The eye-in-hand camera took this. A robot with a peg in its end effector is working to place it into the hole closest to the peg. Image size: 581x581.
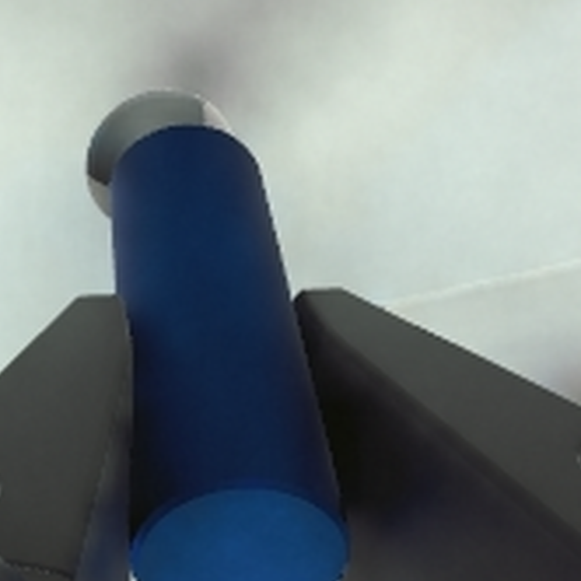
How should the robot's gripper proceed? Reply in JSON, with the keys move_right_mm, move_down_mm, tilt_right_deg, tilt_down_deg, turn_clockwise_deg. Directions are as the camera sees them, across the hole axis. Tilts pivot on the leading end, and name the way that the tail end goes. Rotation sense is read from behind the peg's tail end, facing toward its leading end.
{"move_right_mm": 0.2, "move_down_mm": 1.8, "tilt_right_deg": 8, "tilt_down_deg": -12, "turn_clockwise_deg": 0}
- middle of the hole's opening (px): [161, 163]
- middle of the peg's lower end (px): [185, 186]
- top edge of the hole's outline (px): [162, 89]
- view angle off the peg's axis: 33°
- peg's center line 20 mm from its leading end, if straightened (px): [238, 264]
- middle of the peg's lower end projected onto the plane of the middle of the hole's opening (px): [159, 148]
